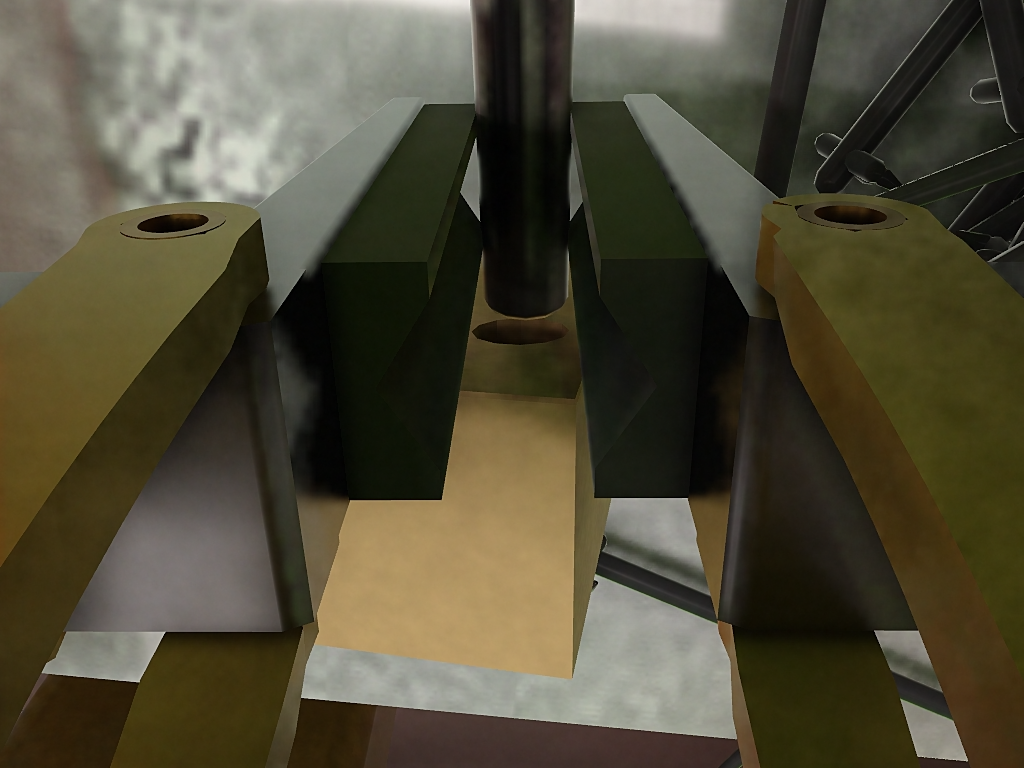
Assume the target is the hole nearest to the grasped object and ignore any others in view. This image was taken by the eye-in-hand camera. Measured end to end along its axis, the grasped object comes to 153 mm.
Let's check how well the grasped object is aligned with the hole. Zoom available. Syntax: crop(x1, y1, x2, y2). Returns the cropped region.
crop(320, 130, 690, 500)
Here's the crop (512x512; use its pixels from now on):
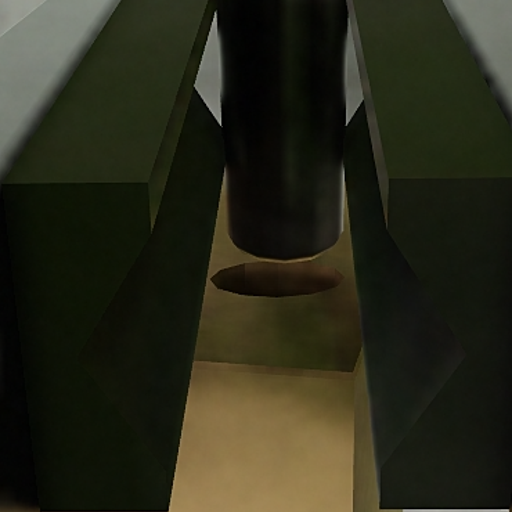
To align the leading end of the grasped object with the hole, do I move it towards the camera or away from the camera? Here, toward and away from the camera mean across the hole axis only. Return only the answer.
towards
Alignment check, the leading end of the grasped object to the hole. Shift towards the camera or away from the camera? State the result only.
towards
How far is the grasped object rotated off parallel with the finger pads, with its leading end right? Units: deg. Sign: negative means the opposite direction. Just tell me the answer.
0
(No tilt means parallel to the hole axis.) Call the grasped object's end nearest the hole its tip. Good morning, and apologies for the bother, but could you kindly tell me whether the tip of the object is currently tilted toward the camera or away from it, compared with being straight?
Away
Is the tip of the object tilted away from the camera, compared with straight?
Yes
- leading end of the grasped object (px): (284, 242)
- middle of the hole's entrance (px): (277, 278)
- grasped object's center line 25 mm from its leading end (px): (282, 27)
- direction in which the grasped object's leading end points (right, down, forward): [0.02, 0.78, 0.62]
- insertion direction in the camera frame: [0.02, 0.91, 0.40]
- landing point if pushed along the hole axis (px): (285, 272)
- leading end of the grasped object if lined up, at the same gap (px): (276, 247)
